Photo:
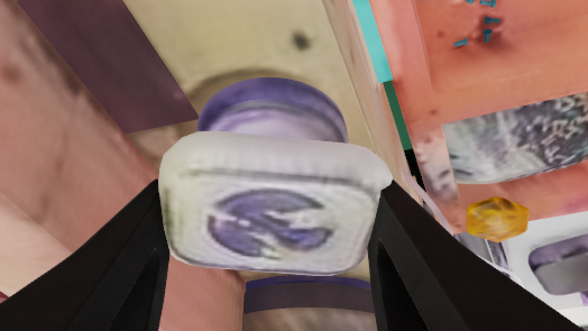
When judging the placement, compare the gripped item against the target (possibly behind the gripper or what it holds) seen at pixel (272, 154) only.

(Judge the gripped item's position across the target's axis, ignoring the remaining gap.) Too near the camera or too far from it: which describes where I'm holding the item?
Too far from it.

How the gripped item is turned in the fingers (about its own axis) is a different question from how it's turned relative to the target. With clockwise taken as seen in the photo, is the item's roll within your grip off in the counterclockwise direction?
No

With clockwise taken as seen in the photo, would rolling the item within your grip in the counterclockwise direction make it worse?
No
